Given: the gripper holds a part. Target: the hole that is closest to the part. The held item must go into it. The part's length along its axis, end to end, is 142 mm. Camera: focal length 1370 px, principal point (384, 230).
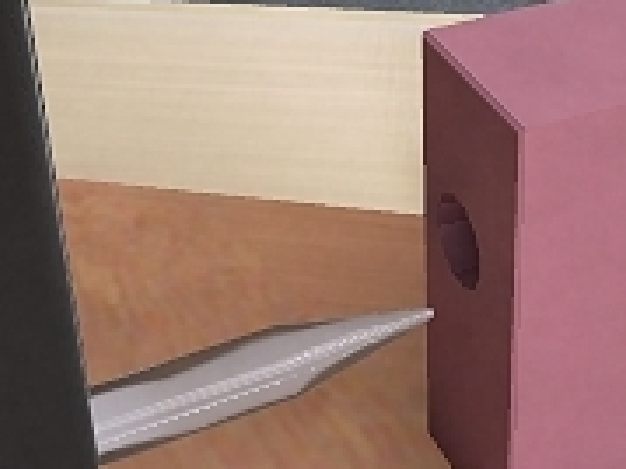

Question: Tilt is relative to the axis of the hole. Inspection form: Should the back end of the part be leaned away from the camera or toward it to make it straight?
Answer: The back end should be leaned 13.6° toward the camera.
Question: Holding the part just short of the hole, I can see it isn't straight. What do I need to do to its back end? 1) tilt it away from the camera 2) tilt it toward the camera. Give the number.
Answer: 2
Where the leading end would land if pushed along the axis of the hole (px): (473, 300)
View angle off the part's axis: 85.0 degrees
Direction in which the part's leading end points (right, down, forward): [0.95, -0.32, 0.07]
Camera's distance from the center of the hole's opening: 14.4 cm
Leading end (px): (432, 312)
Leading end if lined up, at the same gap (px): (417, 252)
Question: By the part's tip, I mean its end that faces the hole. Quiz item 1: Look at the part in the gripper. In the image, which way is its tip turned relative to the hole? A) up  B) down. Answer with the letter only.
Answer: A
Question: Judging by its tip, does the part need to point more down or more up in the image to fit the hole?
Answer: down
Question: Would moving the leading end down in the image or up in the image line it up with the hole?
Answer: Up
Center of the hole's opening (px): (458, 241)
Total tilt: 13.9 degrees
